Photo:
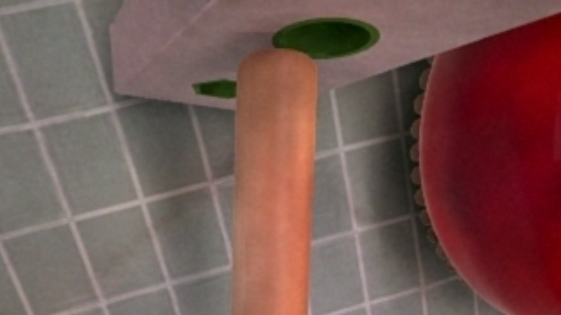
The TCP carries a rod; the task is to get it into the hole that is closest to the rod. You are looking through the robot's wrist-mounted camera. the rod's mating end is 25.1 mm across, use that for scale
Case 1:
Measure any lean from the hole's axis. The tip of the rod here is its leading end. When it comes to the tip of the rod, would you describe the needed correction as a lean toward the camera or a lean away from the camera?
Toward

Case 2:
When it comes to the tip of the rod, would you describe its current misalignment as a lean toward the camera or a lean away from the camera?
Away

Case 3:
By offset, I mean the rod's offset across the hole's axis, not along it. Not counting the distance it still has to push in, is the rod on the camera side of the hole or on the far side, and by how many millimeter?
On the camera side, 2.5 mm.

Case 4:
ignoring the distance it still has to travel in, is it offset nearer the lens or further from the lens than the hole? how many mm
nearer the lens, 2.5 mm

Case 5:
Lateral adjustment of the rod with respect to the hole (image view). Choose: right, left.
Right
